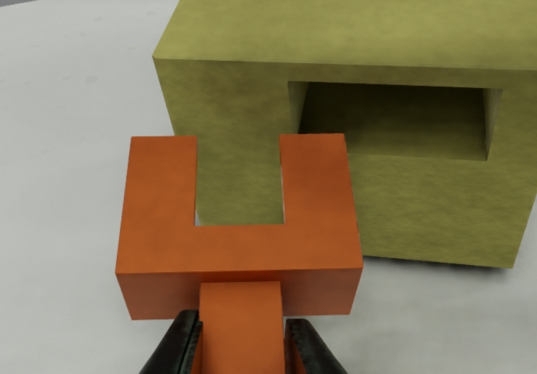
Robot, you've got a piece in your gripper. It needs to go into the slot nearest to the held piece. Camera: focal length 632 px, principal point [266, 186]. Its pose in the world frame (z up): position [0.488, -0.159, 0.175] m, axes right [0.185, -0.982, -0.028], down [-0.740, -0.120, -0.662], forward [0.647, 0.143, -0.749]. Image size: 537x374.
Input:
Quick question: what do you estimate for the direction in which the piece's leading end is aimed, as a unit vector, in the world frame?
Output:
[0.97, 0.22, 0.08]

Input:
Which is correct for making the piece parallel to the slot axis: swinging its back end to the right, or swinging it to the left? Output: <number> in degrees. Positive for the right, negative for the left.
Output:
-13

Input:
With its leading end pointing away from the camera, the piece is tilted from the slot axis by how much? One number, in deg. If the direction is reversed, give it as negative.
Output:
-4

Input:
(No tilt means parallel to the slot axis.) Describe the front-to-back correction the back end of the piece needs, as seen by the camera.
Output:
Leaning toward the camera

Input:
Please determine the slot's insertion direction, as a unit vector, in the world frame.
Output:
[1.00, 0.00, 0.00]

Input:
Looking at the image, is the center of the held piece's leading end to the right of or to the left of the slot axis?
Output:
left

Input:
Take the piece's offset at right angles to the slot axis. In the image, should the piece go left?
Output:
No

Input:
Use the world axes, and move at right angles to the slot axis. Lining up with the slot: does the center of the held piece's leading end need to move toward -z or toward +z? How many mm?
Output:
2 mm -z

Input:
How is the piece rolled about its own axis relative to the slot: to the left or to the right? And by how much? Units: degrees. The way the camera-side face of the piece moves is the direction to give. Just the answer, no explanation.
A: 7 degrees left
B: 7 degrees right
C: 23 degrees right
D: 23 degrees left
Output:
B

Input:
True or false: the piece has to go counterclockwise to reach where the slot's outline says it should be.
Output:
True.
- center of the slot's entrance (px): [389, 121]
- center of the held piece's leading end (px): [238, 163]
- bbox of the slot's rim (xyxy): [287, 80, 503, 161]
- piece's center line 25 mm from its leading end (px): [240, 253]
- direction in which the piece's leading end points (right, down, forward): [-0.04, -0.80, 0.60]
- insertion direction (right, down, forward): [0.18, -0.74, 0.65]
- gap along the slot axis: 22 mm
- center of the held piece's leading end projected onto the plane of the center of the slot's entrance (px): [257, 102]
